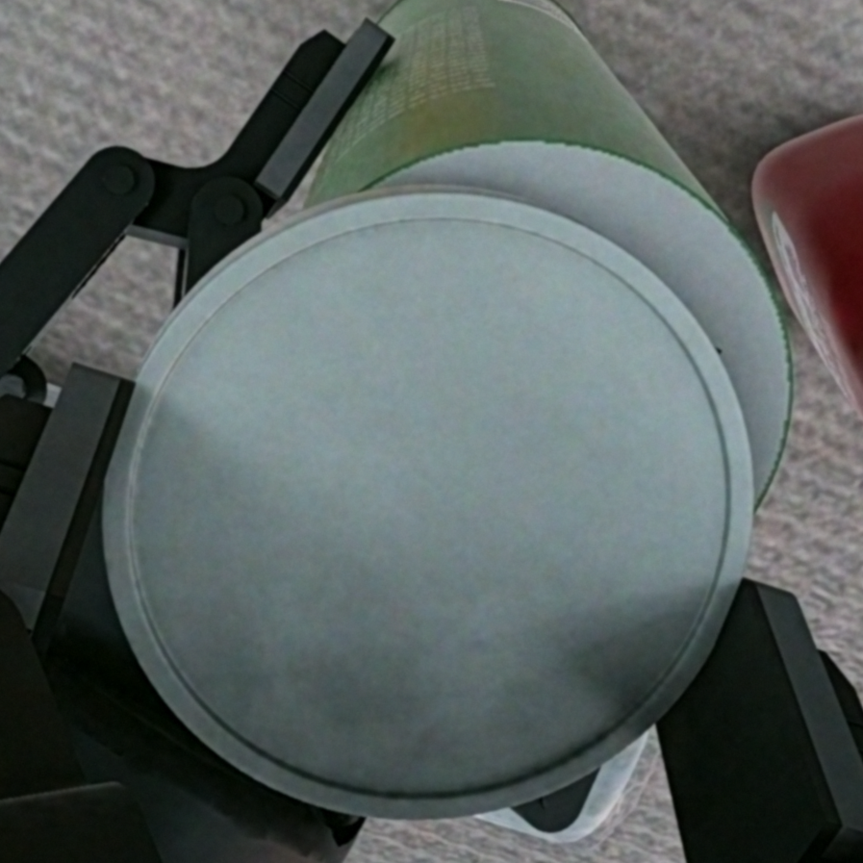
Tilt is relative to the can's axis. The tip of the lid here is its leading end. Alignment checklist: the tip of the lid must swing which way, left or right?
right
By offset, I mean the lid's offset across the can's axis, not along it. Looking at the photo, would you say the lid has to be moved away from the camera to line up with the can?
No
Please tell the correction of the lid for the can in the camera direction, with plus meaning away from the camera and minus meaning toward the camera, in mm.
-2.5 mm
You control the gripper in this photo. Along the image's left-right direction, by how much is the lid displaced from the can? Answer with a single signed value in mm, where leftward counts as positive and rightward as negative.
+11.6 mm
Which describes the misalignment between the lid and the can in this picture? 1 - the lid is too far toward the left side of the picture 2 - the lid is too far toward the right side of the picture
1
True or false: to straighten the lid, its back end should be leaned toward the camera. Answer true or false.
false
